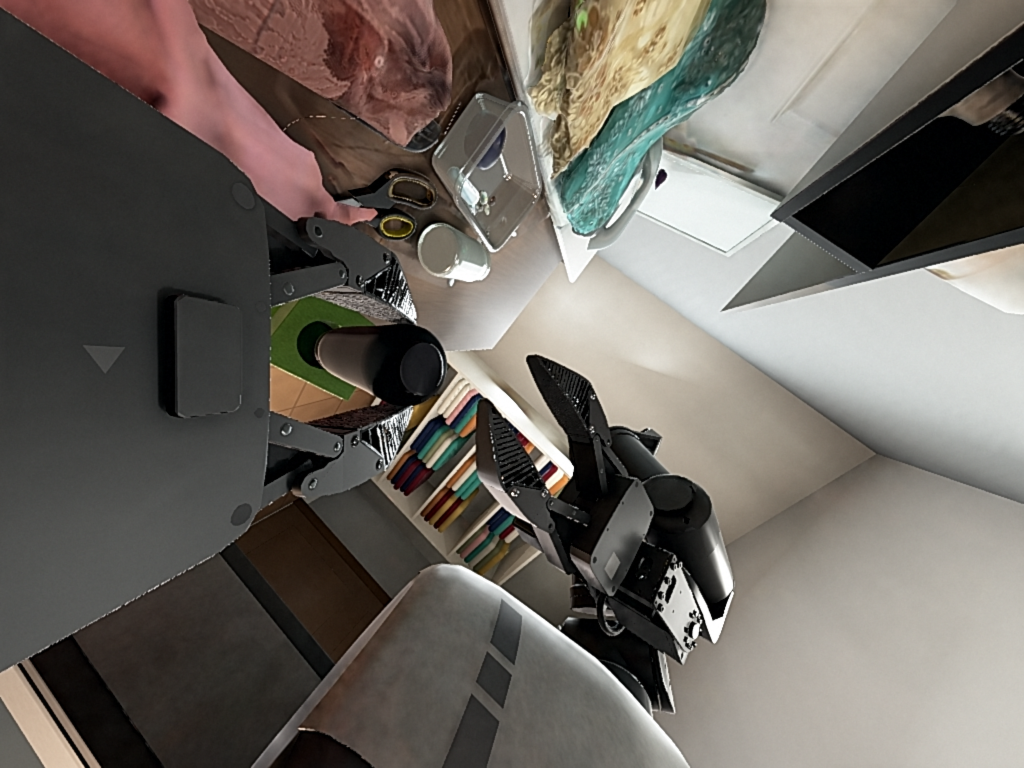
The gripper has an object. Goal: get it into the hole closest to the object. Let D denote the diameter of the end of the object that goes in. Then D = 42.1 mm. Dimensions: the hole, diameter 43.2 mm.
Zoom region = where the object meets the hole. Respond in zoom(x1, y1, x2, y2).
zoom(250, 280, 450, 480)
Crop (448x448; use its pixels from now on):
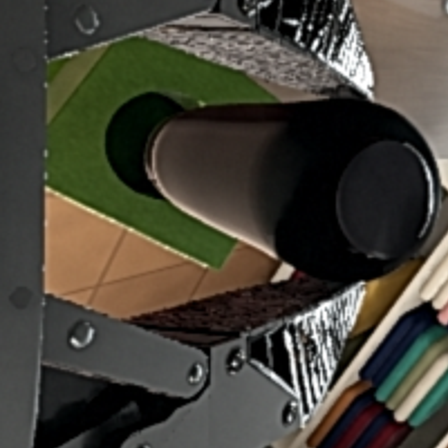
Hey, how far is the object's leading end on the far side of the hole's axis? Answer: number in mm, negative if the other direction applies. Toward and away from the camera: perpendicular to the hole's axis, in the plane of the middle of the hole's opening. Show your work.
Leading end at [200, 158], hole at [169, 146]
Gap along the axis ≈ 23.1 mm
Pushed straight in, it lands at [178, 154]
Its miss has a component of 9.9 px away from the camera
Scale that way ≈ 2.81 px/mm
Offset = 9.9 / 2.81 = 3.5 mm
So: 3.5
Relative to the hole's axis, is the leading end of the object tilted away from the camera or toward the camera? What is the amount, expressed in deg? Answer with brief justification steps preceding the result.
If it were straight, the object would be seen about 20° from end-on
It's seen about 18° from end-on
Its back end leans 20 - 18 = 2° toward the camera, so its leading end points away from the camera
So: Away, 2°
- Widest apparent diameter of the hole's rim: 123 px
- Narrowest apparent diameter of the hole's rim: 109 px
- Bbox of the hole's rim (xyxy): [104, 90, 226, 200]
